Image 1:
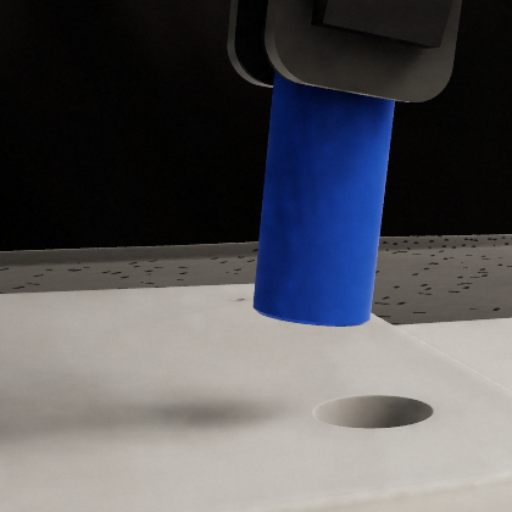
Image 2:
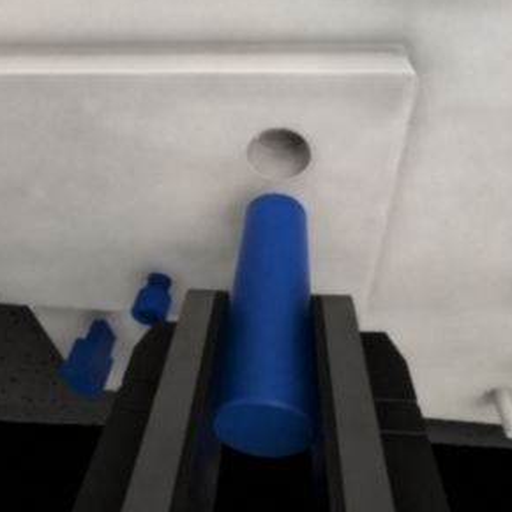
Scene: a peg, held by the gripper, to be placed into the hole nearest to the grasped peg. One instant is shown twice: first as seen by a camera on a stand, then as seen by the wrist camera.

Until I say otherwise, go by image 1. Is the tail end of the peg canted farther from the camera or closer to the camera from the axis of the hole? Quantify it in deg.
farther, 1.7°

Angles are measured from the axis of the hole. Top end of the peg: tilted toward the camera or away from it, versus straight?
Away

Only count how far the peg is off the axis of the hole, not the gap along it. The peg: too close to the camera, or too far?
Too close

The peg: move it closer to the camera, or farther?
Farther

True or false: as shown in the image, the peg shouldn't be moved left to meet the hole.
True

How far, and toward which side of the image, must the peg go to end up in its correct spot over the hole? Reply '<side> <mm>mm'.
right 8.4mm

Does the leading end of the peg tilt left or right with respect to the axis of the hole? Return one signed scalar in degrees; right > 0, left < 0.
-6.5

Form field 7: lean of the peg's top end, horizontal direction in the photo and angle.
Right, 6.5°
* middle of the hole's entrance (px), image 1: (373, 410)
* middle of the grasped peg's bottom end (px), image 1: (311, 315)
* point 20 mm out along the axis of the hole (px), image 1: (373, 272)
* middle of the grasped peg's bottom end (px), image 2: (275, 217)
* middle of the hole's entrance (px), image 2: (278, 155)
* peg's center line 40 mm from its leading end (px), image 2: (266, 371)
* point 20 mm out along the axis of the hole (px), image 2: (274, 208)
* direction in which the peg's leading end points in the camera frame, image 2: [0.10, -0.51, 0.86]
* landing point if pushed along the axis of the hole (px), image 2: (277, 180)
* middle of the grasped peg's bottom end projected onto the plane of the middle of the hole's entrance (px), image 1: (313, 416)
